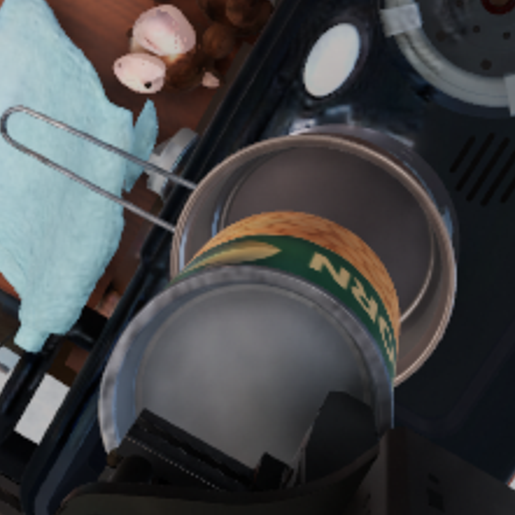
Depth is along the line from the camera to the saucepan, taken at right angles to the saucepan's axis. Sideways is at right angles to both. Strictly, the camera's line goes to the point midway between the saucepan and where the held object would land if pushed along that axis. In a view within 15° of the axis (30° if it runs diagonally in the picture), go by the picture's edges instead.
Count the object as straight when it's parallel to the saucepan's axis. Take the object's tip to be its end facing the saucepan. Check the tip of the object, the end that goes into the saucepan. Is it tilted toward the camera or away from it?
Away from it

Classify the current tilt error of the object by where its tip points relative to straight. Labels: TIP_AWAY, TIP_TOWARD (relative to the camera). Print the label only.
TIP_AWAY

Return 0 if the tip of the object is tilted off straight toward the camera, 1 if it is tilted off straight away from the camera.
1
